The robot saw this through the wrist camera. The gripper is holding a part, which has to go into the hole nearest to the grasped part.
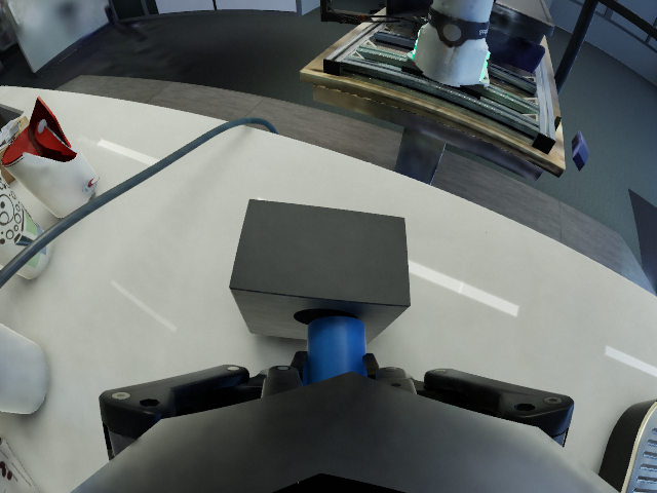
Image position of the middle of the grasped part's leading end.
(336, 326)
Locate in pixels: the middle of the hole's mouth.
(325, 319)
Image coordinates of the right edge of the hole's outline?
(358, 320)
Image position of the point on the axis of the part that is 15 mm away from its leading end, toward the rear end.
(336, 352)
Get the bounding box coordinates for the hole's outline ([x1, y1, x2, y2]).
[293, 308, 357, 327]
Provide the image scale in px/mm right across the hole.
1.8
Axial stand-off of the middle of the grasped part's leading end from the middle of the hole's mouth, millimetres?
4.5 mm
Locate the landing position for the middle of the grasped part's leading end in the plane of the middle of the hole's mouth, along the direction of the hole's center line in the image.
(336, 318)
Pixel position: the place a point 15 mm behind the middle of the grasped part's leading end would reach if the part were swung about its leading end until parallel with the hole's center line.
(334, 353)
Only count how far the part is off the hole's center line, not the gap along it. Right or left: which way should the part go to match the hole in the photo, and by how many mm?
Left, 6.2 mm
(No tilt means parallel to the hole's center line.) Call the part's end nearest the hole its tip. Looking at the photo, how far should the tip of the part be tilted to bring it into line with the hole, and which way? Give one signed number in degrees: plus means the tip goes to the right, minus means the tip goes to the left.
3°
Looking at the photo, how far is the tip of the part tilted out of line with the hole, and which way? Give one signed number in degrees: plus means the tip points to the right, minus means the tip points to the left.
-3°
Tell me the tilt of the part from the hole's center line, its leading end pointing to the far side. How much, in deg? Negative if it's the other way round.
6
